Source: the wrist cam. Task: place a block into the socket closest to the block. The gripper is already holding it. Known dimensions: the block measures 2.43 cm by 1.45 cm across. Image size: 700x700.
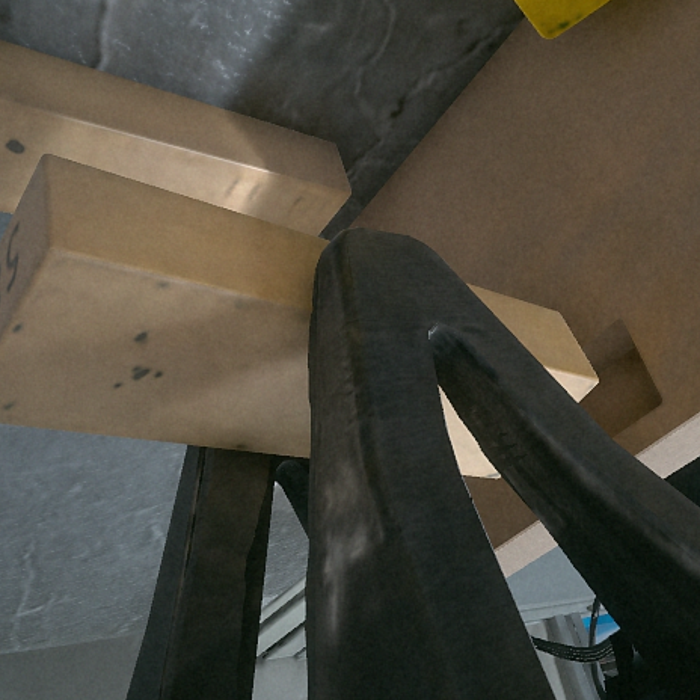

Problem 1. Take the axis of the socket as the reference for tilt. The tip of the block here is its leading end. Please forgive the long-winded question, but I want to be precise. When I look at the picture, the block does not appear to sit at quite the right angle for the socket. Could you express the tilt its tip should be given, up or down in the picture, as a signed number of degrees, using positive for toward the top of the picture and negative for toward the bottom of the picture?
+4.8°

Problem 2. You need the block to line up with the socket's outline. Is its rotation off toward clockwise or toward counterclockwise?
It's off toward counterclockwise.

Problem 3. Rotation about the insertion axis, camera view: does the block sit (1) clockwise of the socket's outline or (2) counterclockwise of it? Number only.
2

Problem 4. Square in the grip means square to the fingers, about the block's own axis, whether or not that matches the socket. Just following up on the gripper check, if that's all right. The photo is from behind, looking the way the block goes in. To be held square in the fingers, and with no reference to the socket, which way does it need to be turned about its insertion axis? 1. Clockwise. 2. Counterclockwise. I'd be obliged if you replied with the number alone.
1
